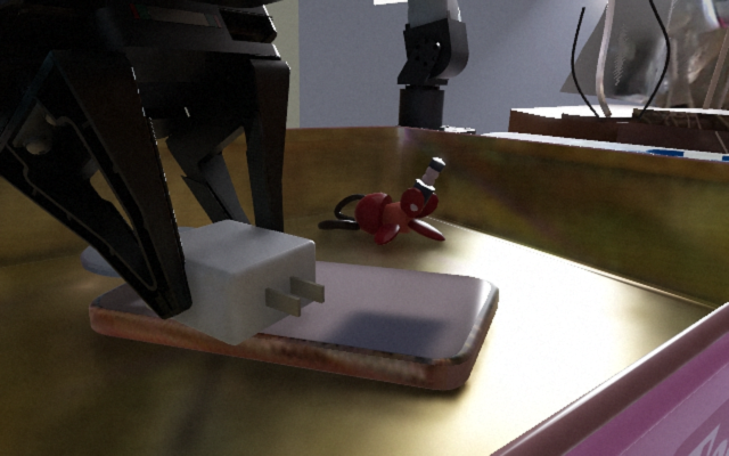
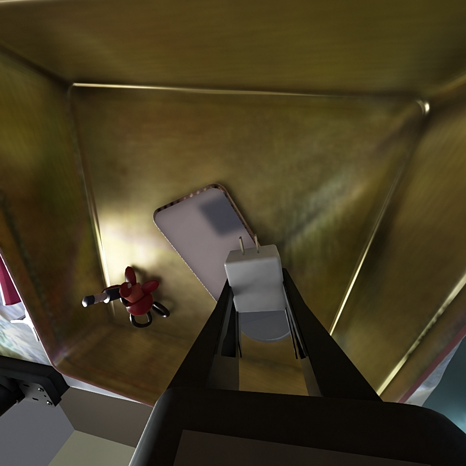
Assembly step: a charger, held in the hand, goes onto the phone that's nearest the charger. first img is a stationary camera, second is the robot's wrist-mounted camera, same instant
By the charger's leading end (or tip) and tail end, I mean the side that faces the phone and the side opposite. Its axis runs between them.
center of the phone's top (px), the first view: (307, 290)
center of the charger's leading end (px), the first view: (232, 305)
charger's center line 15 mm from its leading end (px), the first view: (230, 267)
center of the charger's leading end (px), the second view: (256, 270)
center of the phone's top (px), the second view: (223, 262)
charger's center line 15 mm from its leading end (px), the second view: (256, 280)
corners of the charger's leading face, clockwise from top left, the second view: (229, 250), (275, 243), (282, 289), (239, 293)
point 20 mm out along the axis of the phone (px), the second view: (217, 274)
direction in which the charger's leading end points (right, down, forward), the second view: [0.15, -0.29, 0.95]
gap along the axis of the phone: 2.1 mm
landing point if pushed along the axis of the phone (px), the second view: (256, 269)
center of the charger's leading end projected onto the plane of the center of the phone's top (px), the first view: (233, 310)
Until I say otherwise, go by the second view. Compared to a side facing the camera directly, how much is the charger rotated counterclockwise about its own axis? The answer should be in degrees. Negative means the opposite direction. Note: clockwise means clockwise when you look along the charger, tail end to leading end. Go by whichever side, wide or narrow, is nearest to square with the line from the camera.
10
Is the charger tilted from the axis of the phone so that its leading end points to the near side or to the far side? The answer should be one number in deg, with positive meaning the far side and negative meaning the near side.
0
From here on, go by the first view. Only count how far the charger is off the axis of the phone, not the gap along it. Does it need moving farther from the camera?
Yes.
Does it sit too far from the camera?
No.
